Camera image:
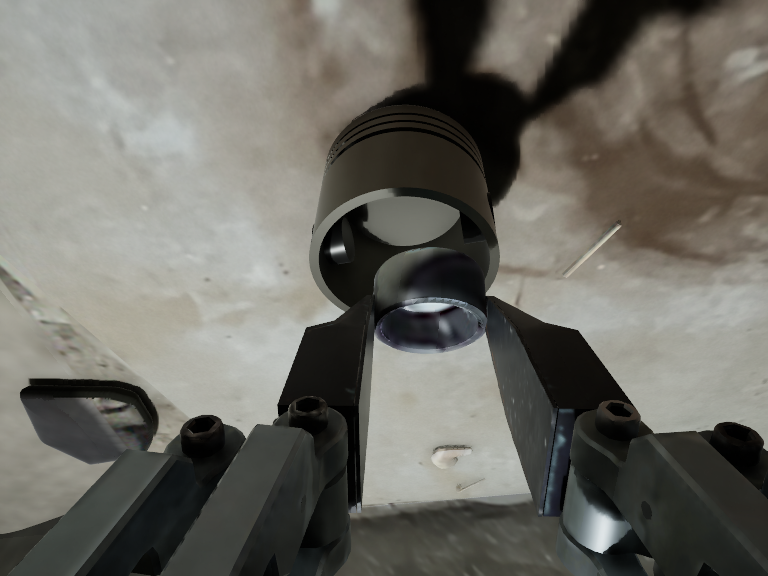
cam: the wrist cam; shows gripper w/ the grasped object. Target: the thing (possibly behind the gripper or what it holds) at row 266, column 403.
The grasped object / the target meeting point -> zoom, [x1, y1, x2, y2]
[250, 0, 640, 390]
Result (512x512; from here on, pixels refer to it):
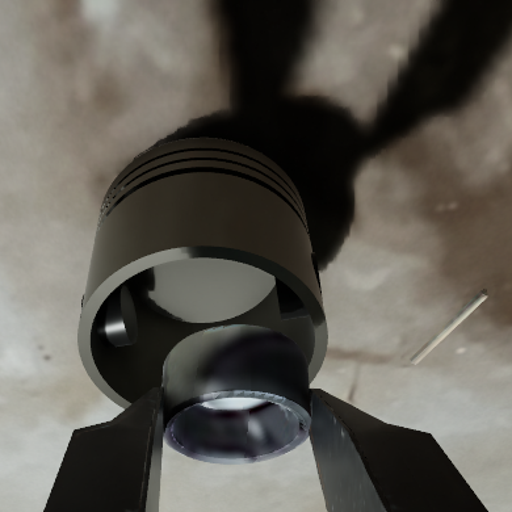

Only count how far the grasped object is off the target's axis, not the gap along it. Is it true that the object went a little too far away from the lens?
No

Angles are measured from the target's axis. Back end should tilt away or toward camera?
toward

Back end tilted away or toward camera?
away

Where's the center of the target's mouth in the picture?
(201,349)

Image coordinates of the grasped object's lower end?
(234,366)

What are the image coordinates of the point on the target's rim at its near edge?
(197,257)

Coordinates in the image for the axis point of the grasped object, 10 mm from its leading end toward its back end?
(236,408)

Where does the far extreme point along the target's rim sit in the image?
(205,422)

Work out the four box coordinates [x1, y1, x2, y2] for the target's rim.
[90, 257, 314, 422]

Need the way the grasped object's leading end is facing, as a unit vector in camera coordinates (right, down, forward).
[0.01, -0.84, 0.54]

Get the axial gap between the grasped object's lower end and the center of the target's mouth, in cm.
2.1

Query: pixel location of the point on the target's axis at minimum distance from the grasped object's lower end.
(202,415)

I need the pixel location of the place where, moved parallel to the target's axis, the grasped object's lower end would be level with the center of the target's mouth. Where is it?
(231,300)
